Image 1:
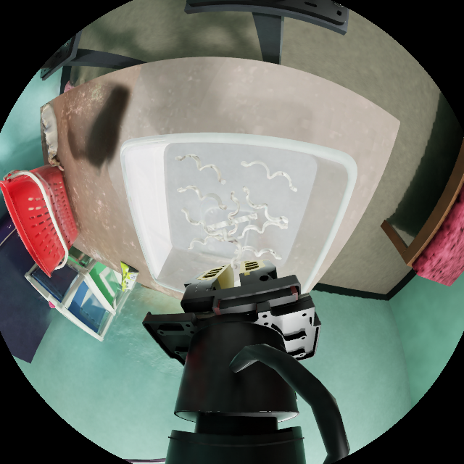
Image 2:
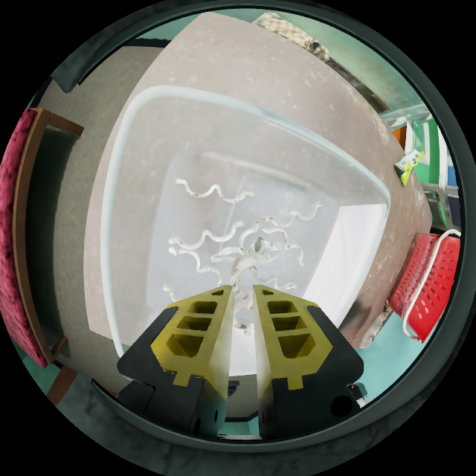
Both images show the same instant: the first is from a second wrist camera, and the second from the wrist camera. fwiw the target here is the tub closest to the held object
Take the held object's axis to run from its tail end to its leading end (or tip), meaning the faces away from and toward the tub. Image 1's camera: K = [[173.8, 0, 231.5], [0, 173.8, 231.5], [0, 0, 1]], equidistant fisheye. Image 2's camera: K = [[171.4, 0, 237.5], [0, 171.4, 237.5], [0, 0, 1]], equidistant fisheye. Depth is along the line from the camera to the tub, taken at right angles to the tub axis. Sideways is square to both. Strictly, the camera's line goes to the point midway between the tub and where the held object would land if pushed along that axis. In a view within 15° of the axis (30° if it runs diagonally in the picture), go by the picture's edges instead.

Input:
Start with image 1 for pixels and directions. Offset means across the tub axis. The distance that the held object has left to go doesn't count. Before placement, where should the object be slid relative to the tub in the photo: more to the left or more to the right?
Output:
It should be slid more to the left.
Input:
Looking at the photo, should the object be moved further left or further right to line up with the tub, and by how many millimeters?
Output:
Further left, 25 mm
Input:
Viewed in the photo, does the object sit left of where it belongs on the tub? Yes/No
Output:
No
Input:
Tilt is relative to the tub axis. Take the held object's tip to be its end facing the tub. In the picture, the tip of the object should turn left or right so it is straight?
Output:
right
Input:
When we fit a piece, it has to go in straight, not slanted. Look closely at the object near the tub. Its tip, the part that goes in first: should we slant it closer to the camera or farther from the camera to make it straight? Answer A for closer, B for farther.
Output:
A
